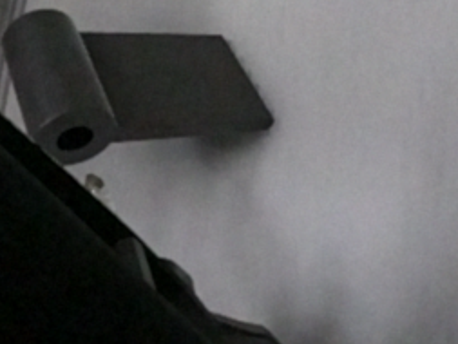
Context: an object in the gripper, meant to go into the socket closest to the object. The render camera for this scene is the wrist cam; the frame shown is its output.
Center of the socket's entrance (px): (74, 138)
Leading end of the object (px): (89, 175)
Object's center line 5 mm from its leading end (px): (94, 188)
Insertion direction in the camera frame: [-0.27, -0.71, 0.65]
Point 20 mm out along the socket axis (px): (95, 196)
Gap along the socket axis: 8.1 mm
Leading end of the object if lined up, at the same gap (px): (83, 161)
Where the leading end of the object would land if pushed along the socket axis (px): (81, 153)

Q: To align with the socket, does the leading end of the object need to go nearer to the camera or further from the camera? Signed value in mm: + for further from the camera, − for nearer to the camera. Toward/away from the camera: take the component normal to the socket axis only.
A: -7.7

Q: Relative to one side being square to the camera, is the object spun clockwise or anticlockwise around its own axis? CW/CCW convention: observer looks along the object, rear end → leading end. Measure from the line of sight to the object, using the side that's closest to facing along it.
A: Clockwise

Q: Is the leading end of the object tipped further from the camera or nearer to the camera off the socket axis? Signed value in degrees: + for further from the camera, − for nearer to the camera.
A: 7

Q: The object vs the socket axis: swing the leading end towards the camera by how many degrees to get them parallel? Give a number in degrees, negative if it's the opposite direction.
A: 7
